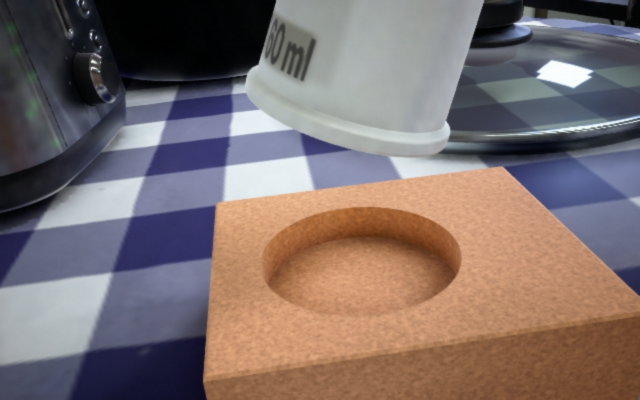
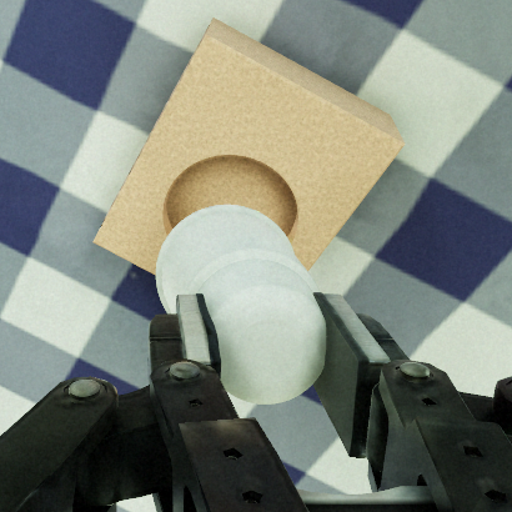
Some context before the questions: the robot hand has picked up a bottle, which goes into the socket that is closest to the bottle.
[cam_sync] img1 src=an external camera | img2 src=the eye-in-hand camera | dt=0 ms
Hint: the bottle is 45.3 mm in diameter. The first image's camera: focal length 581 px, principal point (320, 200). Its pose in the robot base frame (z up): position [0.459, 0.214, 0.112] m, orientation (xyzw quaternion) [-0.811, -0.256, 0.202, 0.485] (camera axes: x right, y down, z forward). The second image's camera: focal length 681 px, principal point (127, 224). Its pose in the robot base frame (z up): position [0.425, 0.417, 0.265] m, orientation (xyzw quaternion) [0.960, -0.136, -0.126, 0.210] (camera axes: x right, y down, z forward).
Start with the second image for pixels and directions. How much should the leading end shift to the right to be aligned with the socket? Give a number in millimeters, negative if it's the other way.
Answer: -0.9
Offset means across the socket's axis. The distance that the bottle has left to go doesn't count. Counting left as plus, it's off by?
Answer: -0.9 mm
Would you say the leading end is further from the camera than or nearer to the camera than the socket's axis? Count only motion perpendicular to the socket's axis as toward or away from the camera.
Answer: further
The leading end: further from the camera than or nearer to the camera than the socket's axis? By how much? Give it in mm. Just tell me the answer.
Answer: 2.0 mm further
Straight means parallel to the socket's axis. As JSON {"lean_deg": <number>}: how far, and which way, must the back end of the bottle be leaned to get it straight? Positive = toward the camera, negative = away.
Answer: {"lean_deg": -17}
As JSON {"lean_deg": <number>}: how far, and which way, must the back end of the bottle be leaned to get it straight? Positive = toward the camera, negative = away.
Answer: {"lean_deg": -17}
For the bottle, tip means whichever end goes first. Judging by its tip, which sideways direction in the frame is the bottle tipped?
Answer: Left
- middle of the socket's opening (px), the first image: (359, 253)
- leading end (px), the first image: (346, 113)
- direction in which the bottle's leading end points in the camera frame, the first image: [-0.26, 0.87, 0.42]
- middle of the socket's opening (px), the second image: (229, 218)
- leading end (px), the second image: (225, 273)
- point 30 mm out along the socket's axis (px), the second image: (224, 256)
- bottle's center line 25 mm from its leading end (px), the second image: (237, 294)
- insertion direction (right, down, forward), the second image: [0.18, -0.44, 0.88]
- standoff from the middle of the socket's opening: 37.3 mm
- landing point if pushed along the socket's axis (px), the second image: (231, 223)
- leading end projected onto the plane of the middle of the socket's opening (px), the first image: (354, 257)
